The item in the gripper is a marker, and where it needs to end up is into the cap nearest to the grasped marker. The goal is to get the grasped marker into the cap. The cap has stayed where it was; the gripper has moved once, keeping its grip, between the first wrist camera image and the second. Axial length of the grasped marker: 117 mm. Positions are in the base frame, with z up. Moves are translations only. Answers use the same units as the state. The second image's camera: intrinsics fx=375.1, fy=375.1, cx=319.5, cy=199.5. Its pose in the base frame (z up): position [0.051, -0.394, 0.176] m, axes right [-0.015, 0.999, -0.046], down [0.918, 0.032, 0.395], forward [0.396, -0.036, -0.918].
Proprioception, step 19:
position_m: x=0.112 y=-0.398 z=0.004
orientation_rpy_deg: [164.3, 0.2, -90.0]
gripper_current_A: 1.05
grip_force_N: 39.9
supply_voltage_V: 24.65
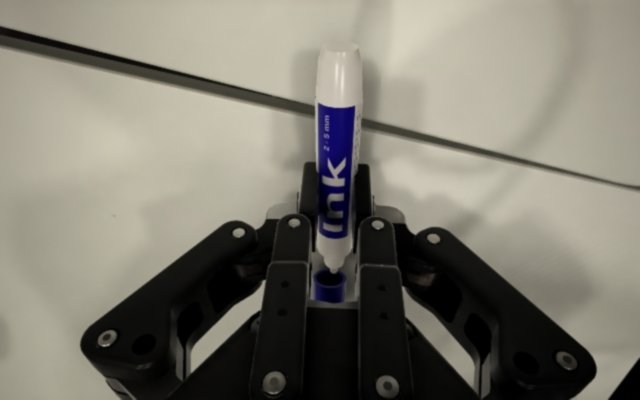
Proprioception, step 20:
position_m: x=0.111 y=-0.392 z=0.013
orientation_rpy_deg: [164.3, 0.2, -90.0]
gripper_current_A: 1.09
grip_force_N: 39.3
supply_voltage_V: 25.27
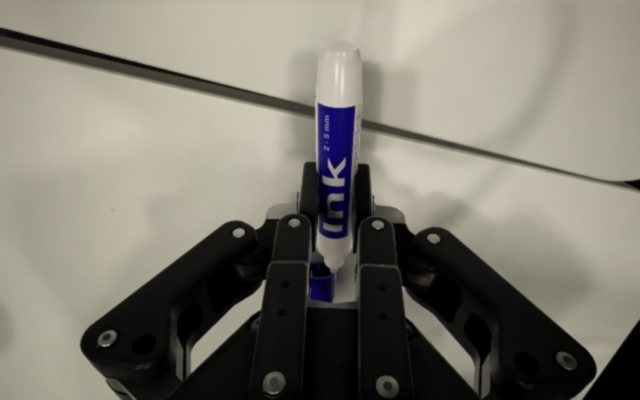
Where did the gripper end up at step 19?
x=0.112 y=-0.398 z=0.004
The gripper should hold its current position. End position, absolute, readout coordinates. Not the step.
x=0.111 y=-0.392 z=0.013
